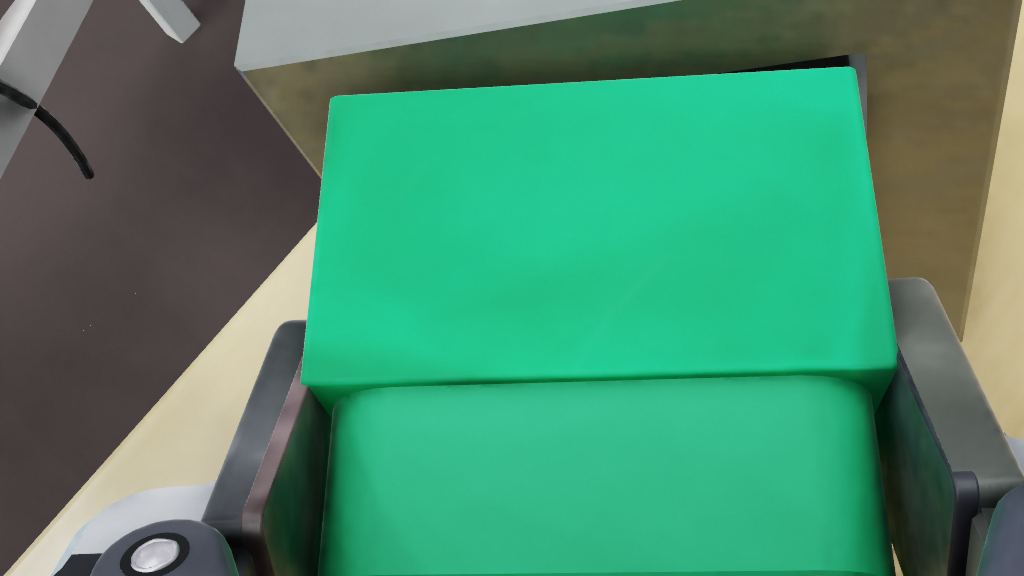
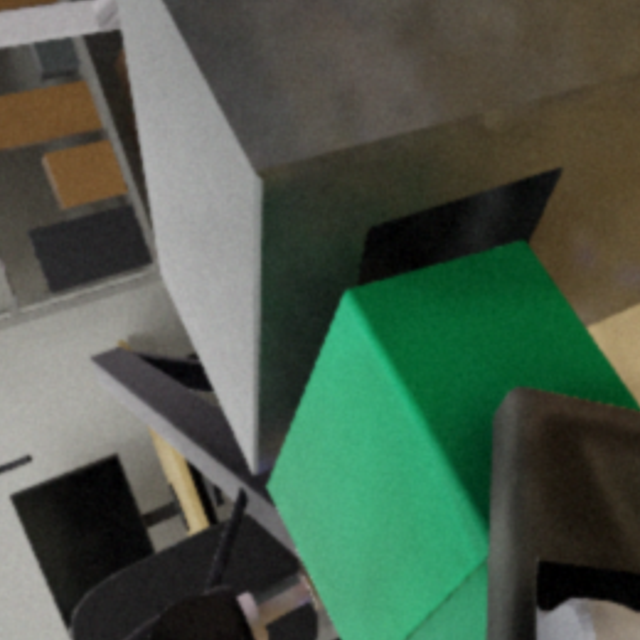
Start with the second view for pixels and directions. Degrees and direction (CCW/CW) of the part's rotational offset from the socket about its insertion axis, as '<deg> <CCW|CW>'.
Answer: 9 CW
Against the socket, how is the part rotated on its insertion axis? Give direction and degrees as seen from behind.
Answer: Clockwise 9°
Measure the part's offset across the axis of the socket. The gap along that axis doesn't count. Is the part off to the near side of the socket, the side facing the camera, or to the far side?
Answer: near
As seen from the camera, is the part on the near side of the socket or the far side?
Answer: near
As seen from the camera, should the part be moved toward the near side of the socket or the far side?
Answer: far
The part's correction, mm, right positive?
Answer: 13 mm
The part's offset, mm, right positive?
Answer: -13 mm
